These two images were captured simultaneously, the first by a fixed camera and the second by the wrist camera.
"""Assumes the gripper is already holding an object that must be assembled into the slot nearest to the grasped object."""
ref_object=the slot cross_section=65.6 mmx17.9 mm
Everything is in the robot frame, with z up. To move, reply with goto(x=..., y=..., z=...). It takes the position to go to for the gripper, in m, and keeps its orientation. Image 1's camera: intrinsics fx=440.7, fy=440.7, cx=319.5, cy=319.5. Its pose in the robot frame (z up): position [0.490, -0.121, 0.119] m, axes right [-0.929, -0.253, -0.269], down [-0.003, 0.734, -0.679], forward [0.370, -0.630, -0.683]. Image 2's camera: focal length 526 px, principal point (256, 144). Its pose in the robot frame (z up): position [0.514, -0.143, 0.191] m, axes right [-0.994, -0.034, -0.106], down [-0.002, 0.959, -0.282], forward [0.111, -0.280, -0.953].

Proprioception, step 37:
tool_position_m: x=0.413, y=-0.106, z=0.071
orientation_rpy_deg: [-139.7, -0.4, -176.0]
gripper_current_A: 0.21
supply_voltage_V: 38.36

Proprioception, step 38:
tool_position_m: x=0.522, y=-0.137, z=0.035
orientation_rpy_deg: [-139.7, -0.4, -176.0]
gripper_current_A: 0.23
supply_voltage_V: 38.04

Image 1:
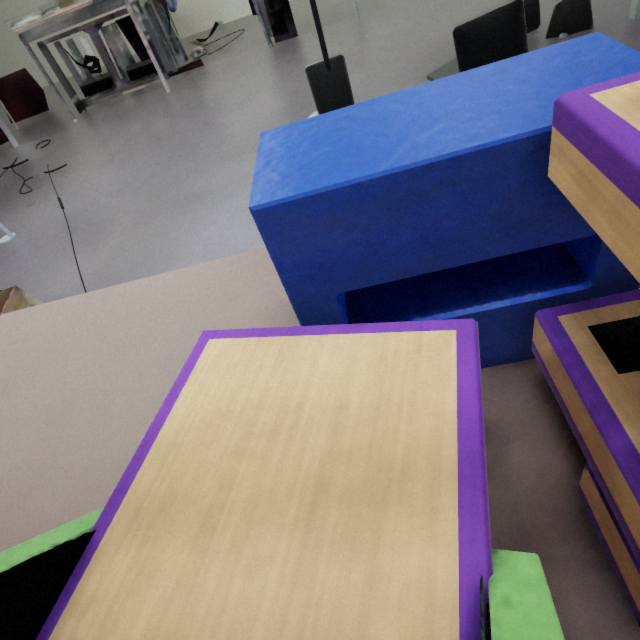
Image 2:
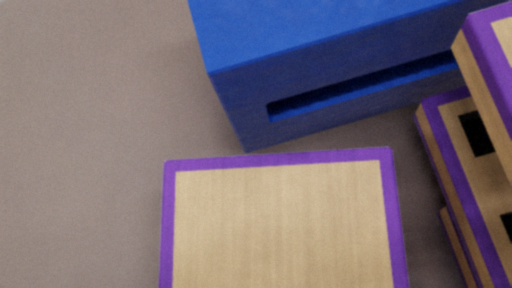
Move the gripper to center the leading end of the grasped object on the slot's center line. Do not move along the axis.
goto(x=0.489, y=-0.147, z=0.026)

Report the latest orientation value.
[-139.7, -0.4, -176.0]
